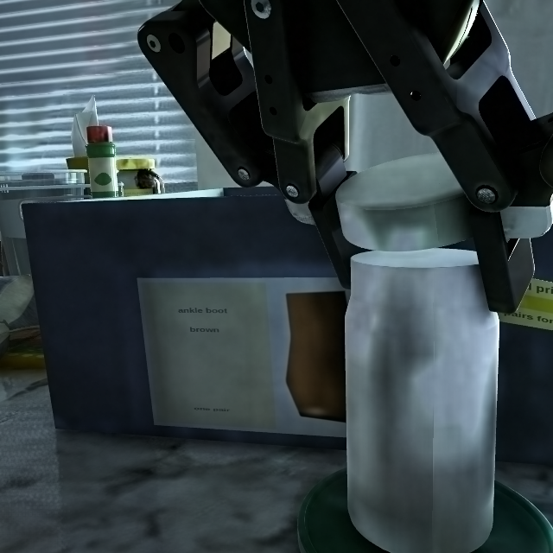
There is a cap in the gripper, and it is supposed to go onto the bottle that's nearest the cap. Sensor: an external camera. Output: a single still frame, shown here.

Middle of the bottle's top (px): (419, 256)
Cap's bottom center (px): (421, 217)
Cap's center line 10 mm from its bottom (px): (416, 186)
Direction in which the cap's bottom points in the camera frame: [0.24, 0.88, 0.41]
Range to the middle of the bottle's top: 18.2 cm
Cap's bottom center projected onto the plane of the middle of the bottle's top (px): (420, 256)
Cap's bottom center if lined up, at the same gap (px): (420, 217)
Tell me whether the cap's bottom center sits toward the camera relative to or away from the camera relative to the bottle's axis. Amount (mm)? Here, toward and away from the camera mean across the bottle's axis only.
Can't tell exactly from this view: somewhere between 5.0 mm toward and 4.0 mm away. I'd look again from closer, or from another side.
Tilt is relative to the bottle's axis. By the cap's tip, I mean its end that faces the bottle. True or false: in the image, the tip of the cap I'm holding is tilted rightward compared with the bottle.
True
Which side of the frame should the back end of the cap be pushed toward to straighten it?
Right
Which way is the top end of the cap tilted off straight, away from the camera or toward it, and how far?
Toward the camera, 17 degrees
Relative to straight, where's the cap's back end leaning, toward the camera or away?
It's leaning toward the camera.
